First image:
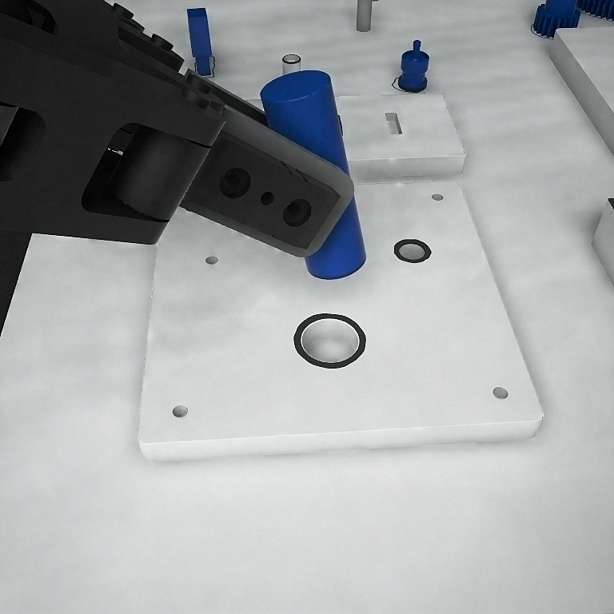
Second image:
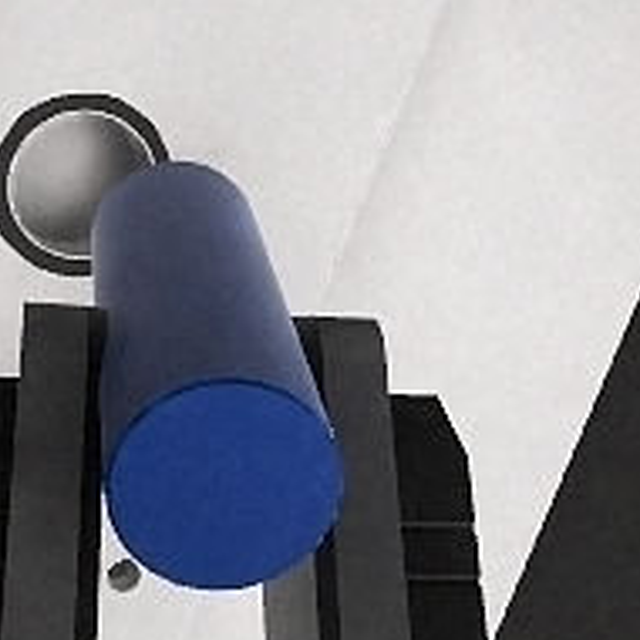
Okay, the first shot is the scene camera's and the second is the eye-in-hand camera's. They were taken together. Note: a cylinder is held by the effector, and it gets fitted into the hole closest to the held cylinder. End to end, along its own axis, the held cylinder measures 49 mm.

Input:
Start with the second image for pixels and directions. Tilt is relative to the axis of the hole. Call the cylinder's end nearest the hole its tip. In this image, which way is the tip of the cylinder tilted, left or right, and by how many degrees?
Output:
Right, 11.3 degrees

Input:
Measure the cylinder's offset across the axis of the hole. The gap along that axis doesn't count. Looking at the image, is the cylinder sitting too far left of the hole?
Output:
No

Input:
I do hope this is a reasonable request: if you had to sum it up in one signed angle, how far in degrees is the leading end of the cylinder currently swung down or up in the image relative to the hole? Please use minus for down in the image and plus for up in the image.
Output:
+8.2°

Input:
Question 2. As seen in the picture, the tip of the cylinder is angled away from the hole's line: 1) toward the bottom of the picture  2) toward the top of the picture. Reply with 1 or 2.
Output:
2

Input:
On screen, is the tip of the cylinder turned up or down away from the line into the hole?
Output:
up
